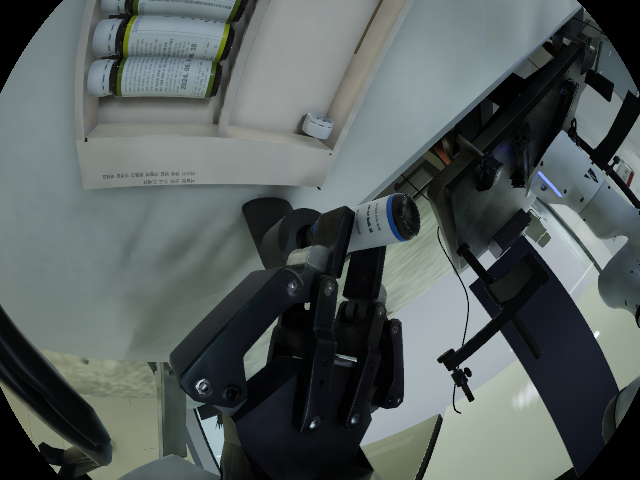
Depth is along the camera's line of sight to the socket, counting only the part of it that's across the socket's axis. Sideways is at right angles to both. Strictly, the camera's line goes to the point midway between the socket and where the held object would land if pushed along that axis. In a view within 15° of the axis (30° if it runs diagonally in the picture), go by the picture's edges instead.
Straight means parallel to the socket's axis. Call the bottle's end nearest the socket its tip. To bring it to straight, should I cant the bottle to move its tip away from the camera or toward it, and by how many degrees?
Tip away from the camera, 5°

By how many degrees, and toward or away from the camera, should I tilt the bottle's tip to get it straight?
5 degrees, away from the camera.

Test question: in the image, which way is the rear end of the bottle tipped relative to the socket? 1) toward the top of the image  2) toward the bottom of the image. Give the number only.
2

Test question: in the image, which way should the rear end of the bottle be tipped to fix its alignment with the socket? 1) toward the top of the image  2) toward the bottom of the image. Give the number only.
1

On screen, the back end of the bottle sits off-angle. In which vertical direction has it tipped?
Down

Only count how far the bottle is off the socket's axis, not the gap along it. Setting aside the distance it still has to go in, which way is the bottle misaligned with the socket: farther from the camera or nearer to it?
Nearer
